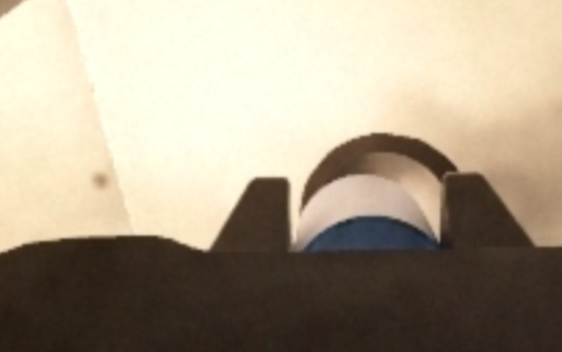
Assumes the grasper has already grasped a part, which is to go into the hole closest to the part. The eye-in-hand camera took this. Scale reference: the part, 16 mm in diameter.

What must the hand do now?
Tilt the part's rear end 3° left and 12° farther from the camera, pivoting on its leading end. Move the part 2 mm right and 1 mm farther from the camera. Then push it straight in.

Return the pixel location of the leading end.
(362, 241)

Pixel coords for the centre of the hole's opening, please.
(384, 217)

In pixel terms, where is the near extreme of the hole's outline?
(405, 155)

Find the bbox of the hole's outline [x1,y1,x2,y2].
[318, 152, 451, 280]

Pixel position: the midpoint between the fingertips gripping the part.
(352, 212)

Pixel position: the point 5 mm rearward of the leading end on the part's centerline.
(363, 246)

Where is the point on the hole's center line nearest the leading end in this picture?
(371, 253)

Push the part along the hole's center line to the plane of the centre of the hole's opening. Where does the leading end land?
(375, 205)
